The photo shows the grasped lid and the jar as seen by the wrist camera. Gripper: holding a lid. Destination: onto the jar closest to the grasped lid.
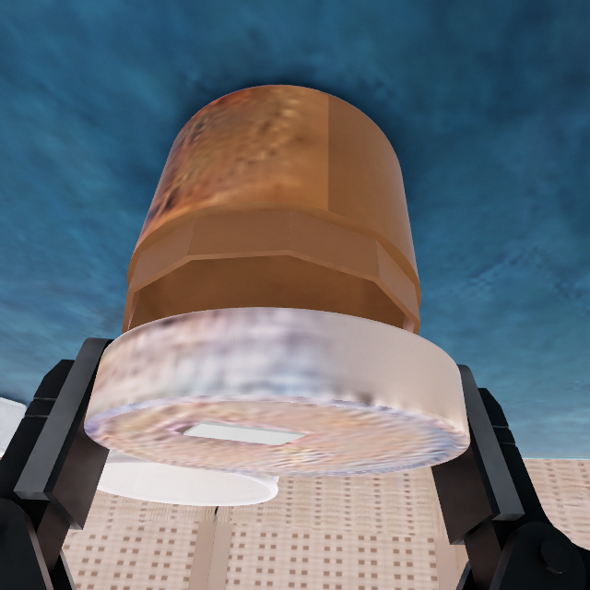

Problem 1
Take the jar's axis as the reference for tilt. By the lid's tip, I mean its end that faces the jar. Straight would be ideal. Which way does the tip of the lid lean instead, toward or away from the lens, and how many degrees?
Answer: Toward the lens, 5°

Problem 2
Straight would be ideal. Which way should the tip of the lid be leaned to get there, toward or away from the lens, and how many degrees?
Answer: Away from the lens, 5°

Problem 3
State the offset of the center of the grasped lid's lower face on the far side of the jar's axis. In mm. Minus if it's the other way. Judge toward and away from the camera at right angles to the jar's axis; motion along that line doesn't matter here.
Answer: 1

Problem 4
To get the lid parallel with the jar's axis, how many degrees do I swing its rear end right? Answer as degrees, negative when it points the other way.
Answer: -1

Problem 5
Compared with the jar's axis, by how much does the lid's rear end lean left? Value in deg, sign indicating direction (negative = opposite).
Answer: -1
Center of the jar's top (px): [271, 347]
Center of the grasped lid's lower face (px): [281, 388]
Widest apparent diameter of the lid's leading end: 358 px
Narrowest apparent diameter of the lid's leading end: 123 px
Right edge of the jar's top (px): [415, 358]
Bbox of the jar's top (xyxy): [122, 248, 418, 402]
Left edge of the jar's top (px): [124, 336]
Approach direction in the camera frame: [0.04, -0.80, 0.59]
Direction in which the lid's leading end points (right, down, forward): [0.03, -0.86, 0.52]
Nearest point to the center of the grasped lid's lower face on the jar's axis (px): [267, 386]
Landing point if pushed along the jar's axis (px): [283, 349]
